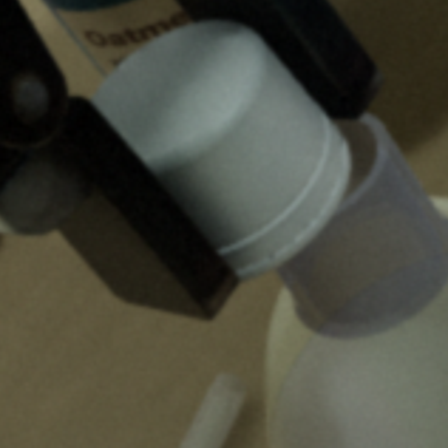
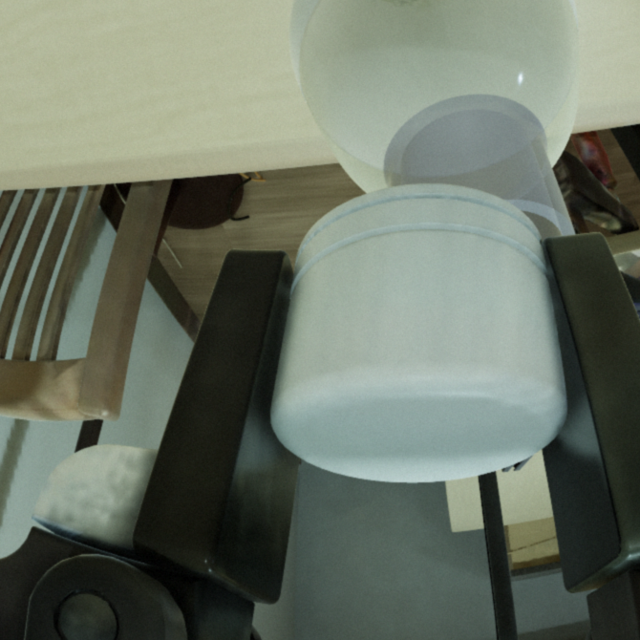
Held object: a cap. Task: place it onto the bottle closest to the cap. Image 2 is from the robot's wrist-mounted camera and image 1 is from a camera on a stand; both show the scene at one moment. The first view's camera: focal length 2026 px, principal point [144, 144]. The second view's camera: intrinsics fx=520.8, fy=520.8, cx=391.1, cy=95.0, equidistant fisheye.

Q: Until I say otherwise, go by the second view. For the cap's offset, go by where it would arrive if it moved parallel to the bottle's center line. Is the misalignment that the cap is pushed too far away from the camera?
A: No
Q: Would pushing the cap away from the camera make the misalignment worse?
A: No
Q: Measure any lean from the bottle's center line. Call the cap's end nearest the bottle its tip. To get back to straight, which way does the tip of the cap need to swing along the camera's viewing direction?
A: Toward the camera
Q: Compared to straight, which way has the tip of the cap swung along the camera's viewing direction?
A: Away from the camera
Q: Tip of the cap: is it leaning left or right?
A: Right.
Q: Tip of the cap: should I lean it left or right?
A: Left.
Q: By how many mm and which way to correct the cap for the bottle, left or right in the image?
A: 8.6 mm right
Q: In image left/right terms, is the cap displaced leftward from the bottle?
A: Yes
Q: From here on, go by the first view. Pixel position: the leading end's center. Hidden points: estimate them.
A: [256, 202]
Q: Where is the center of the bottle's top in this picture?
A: [307, 168]
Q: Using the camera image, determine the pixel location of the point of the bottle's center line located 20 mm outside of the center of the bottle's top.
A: [247, 69]
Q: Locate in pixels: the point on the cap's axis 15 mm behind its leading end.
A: [203, 132]
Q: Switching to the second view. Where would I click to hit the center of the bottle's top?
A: [486, 266]
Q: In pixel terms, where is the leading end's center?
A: [420, 273]
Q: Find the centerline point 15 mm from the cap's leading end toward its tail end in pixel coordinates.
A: [423, 376]
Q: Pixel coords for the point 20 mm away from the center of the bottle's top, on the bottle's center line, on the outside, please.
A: [514, 402]
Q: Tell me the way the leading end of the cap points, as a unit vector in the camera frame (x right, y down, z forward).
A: [0.02, -0.51, 0.86]
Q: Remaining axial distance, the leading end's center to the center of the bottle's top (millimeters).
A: 1.8 mm
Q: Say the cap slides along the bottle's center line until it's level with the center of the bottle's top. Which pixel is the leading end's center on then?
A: [419, 262]
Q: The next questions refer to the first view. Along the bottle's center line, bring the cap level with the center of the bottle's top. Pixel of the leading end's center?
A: [261, 210]
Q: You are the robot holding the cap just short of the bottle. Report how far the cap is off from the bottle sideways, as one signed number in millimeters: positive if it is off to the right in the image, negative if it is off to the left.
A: -8.8 mm
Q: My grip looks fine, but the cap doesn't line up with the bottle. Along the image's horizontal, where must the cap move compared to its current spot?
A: To the right of it.
